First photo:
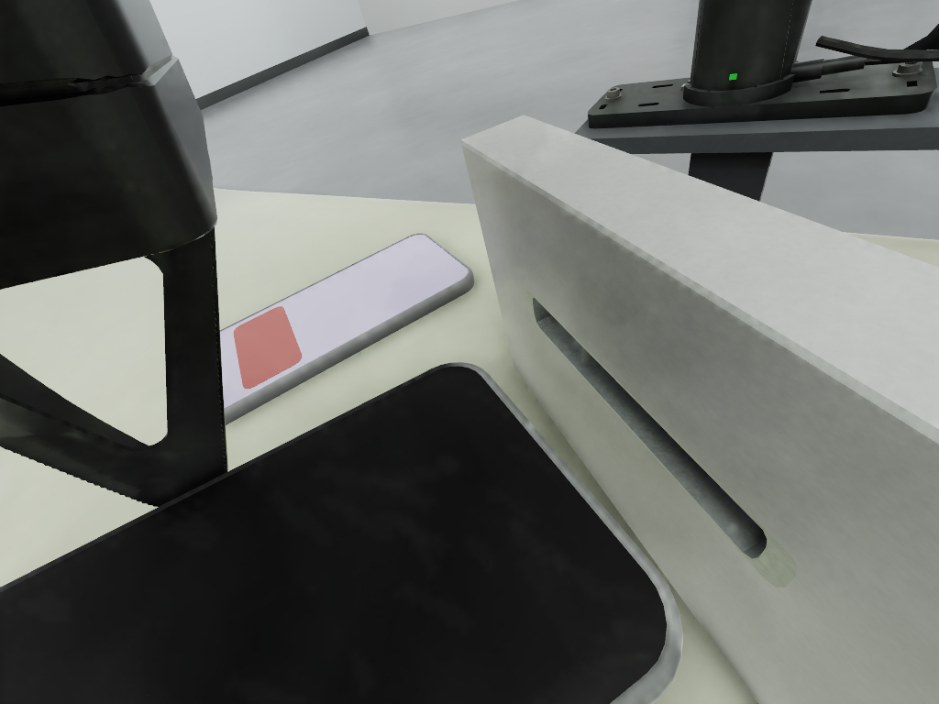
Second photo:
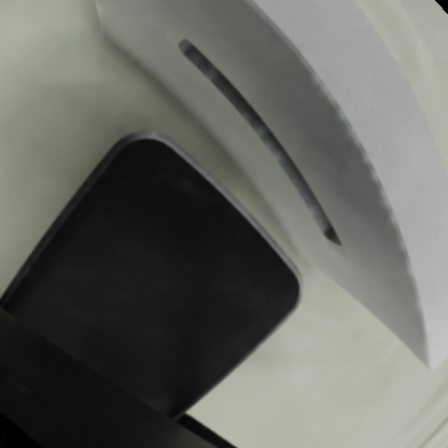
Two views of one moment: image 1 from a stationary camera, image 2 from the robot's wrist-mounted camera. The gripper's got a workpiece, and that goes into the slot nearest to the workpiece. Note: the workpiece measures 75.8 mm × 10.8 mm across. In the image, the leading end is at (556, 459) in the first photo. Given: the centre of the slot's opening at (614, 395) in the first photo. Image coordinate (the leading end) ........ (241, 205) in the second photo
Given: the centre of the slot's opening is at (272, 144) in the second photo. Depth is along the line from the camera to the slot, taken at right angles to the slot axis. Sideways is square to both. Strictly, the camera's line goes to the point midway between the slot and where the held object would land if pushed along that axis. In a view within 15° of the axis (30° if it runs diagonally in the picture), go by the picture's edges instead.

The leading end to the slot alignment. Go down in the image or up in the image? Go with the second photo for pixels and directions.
up
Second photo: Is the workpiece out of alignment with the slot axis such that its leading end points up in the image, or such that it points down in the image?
up
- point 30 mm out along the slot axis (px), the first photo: (497, 454)
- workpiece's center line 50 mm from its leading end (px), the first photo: (331, 597)
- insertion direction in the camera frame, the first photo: [0.90, -0.42, 0.12]
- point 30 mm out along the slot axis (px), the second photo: (199, 208)
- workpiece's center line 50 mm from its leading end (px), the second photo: (130, 325)
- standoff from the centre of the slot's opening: 19.6 mm
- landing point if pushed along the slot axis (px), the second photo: (287, 164)
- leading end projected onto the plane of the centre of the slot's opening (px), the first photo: (636, 417)
